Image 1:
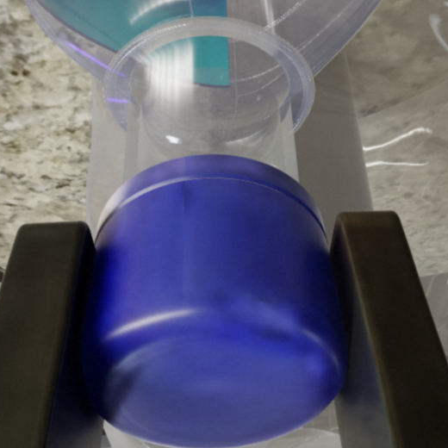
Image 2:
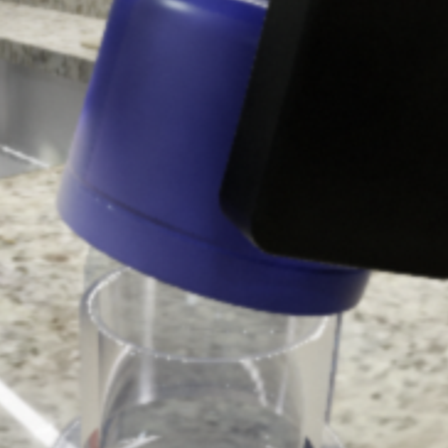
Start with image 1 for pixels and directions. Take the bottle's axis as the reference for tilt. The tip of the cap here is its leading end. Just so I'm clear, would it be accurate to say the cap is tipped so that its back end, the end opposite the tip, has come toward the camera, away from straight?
Yes
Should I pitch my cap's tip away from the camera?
No.
